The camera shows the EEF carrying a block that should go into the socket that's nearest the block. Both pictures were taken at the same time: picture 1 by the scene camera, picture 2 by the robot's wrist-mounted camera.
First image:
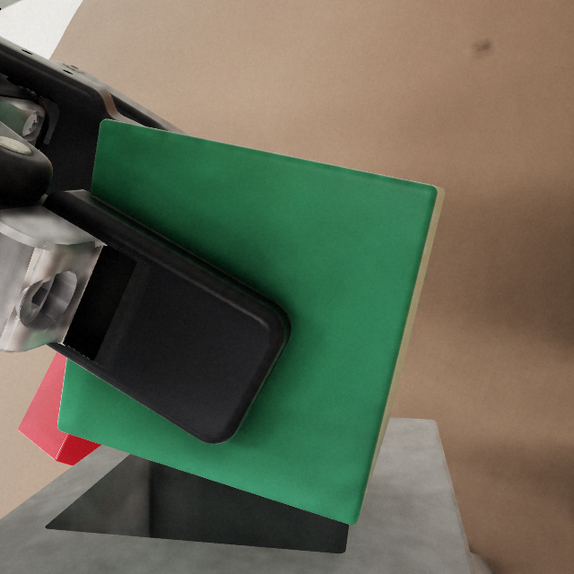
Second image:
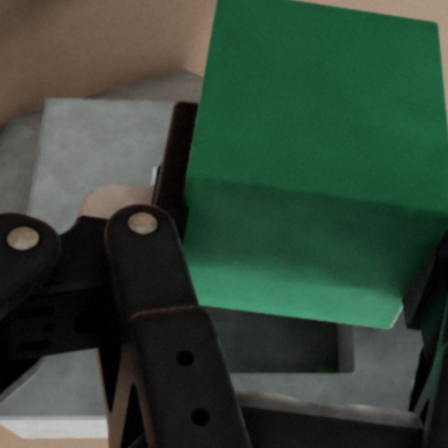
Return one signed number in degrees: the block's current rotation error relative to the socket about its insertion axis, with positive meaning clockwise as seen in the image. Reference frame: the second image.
5.5
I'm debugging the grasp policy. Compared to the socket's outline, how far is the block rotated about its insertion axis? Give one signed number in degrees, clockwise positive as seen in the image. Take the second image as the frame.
5.5°
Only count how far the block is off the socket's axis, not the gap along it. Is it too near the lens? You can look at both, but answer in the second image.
No
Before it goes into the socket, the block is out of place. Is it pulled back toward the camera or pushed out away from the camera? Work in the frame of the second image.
Pushed out
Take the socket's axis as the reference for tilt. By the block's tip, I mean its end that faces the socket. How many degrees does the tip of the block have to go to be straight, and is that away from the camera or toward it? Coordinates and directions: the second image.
12.1°, away from the camera
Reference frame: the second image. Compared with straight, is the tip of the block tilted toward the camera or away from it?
The tip is tilted 12.1° toward the camera.
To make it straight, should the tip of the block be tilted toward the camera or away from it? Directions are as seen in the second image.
The tip should be tilted 12.1° away from the camera.
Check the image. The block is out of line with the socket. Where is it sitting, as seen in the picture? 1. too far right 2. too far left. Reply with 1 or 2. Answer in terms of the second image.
1
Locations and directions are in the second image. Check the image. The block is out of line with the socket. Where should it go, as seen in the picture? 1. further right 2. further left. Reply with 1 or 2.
2
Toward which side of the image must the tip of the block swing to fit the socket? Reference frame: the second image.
Right
